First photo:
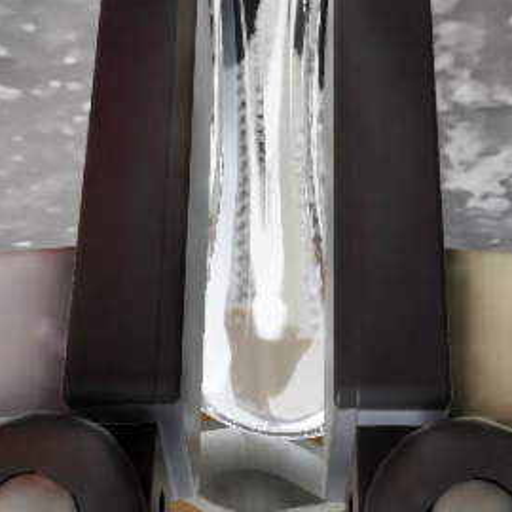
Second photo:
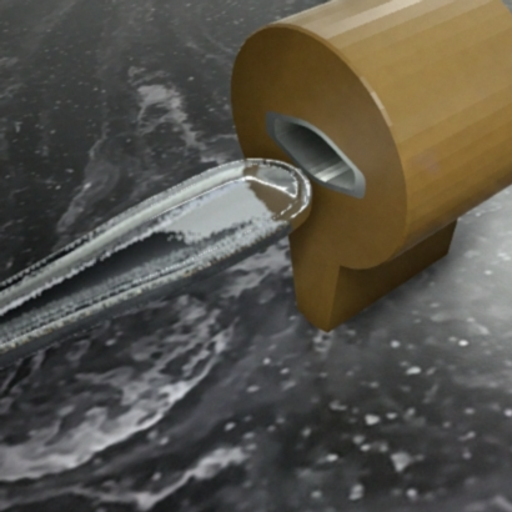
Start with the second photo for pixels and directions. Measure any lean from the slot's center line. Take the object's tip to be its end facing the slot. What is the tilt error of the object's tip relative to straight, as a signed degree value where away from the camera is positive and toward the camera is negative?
-1.6°
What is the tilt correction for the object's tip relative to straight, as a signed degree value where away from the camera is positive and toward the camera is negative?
+1.6°
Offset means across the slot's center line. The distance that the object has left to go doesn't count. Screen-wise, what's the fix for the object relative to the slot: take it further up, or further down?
Take it further up on the screen.
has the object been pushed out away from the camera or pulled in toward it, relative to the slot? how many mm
pushed out away from the camera, 4.9 mm
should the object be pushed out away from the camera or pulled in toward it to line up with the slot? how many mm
pulled in toward the camera, 4.9 mm
